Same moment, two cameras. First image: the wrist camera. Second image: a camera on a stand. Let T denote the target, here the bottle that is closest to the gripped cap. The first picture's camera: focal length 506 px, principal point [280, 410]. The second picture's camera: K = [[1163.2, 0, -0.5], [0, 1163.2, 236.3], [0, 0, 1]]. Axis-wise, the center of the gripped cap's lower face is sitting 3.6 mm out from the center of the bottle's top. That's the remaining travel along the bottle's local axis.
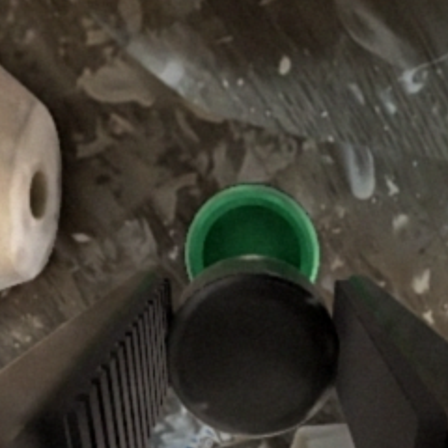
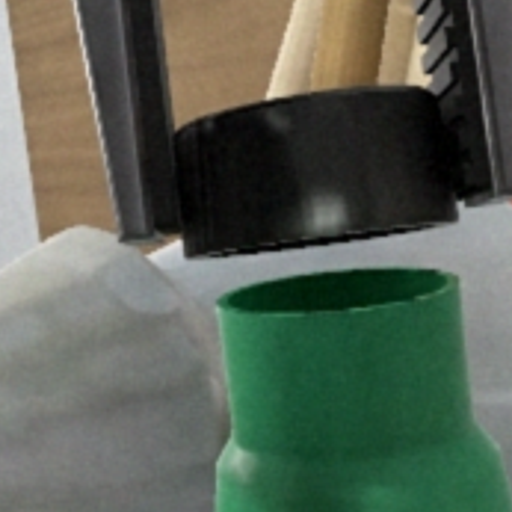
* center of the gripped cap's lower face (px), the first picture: [252, 334]
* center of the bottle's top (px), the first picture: [251, 258]
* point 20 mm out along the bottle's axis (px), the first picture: [250, 260]
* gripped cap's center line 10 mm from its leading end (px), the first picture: [252, 350]
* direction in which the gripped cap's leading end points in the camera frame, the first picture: [-0.06, -0.46, 0.88]
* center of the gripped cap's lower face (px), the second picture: [318, 242]
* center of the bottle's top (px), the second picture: [334, 289]
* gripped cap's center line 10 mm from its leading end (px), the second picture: [307, 168]
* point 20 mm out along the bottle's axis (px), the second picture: [315, 123]
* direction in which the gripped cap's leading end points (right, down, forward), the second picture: [0.12, 0.99, -0.08]
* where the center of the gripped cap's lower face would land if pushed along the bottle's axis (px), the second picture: [321, 268]
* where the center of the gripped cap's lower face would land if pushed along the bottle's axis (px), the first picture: [252, 332]
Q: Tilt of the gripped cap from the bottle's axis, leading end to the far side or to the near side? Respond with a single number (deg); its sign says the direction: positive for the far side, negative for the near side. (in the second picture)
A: -10
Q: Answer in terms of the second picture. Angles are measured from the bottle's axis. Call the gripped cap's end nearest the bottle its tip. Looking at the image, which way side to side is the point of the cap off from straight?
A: Right
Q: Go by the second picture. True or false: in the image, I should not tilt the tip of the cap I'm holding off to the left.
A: False
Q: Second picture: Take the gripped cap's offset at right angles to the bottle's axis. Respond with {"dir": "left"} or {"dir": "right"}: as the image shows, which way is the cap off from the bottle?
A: {"dir": "left"}
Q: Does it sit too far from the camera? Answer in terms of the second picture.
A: Yes.
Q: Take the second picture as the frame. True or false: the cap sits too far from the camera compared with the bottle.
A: True
